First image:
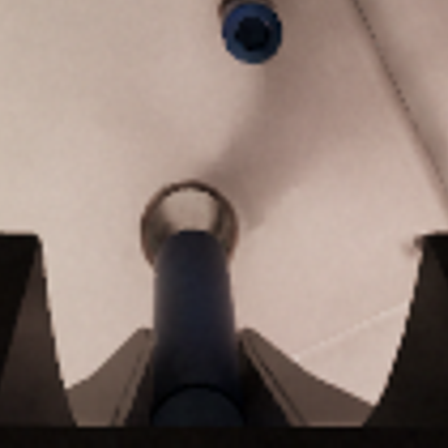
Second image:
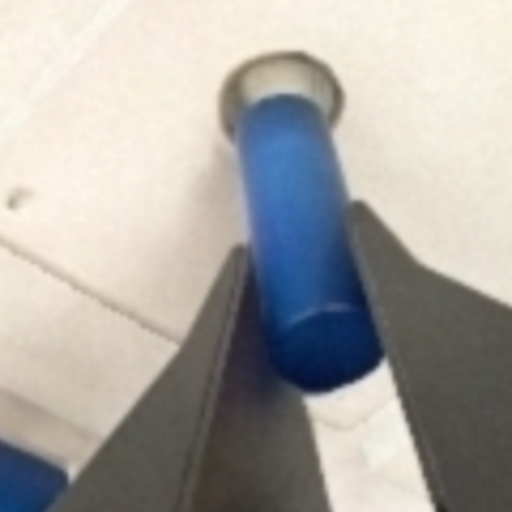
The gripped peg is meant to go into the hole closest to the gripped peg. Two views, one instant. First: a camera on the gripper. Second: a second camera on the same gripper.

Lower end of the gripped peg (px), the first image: (191, 266)
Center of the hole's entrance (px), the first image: (189, 233)
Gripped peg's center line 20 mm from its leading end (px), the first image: (193, 323)
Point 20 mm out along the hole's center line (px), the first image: (192, 281)
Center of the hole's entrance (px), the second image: (279, 105)
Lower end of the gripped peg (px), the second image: (282, 132)
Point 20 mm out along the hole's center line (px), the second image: (294, 174)
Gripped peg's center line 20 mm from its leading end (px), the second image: (298, 208)
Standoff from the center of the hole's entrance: 10.6 mm
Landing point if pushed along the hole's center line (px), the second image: (274, 98)
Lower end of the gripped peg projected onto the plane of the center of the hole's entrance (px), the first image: (190, 241)
